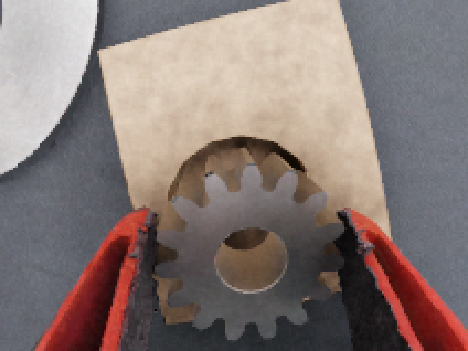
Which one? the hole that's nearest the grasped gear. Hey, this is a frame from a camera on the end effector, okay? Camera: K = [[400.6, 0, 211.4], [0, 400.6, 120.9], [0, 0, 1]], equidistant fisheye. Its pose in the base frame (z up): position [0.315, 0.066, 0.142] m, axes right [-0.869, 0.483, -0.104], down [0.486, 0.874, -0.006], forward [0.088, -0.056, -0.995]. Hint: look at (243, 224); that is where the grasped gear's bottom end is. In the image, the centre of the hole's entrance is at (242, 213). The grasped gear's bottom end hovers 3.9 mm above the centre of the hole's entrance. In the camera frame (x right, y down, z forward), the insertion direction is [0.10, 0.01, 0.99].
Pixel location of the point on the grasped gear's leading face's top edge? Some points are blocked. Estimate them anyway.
(244, 147)
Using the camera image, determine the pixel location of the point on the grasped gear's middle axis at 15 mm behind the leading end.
(247, 244)
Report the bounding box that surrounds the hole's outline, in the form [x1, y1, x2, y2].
[166, 135, 319, 284]
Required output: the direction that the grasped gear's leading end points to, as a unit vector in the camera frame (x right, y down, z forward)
[0.01, -0.06, 1.00]
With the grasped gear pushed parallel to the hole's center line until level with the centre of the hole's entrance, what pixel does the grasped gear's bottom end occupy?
(243, 221)
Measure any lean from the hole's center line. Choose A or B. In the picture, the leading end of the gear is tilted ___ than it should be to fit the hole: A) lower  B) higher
B
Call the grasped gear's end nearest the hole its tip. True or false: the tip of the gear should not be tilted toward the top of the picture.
True
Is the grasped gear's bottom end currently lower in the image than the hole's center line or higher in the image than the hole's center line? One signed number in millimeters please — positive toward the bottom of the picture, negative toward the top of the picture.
2.2
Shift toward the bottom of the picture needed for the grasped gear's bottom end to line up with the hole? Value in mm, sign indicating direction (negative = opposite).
-2.2
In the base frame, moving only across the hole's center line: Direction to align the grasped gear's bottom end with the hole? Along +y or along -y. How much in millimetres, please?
2.2 mm -y
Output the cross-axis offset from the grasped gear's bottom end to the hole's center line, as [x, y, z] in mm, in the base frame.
[-0.7, -2.2, 0.0]
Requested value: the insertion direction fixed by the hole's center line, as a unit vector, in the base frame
[0.00, 0.00, -1.00]
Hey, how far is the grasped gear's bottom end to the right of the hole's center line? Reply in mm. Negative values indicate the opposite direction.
0.4
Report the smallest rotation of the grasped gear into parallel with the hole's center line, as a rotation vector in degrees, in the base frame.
[6, 3, 0]
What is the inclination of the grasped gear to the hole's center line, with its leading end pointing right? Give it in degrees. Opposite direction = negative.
-6
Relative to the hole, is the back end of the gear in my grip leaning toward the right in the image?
Yes
